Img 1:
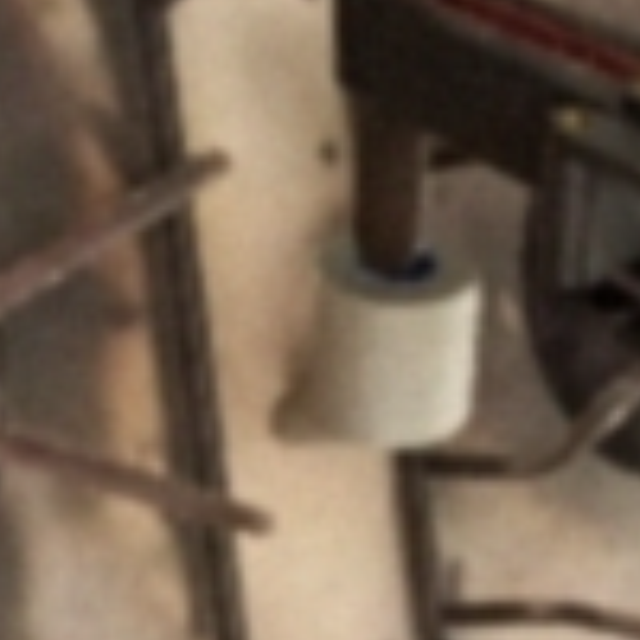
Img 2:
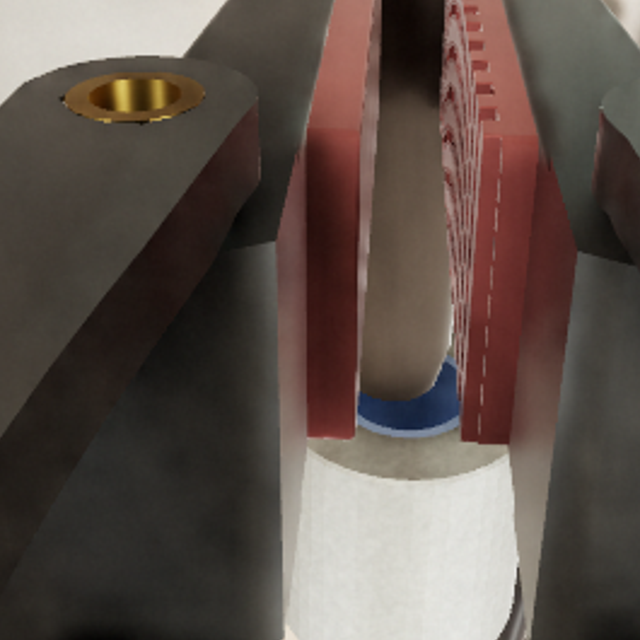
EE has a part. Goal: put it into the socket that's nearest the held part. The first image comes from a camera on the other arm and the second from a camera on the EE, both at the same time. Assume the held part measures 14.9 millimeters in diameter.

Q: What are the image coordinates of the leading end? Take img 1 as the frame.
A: (385,262)
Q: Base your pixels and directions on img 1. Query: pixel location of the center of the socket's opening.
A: (397,263)
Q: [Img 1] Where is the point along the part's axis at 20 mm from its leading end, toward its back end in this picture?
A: (390,179)
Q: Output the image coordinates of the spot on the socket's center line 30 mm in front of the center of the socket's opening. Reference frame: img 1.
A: (404,136)
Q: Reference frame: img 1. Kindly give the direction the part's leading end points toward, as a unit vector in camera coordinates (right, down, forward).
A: [-0.15, 0.78, 0.61]
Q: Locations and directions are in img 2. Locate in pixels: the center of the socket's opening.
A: (406,388)
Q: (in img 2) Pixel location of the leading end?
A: (392,378)
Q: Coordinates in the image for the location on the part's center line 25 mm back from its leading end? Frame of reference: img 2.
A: (401,218)
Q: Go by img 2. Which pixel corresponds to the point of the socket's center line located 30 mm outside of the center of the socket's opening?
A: (418,191)
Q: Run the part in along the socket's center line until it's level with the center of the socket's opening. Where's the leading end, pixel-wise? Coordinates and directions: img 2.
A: (392,379)
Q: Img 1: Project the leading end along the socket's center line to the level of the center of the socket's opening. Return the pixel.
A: (385,263)
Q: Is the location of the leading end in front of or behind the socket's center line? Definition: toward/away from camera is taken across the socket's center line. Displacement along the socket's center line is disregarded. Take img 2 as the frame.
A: Behind
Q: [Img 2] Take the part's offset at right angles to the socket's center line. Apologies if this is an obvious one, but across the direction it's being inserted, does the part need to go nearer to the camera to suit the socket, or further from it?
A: nearer
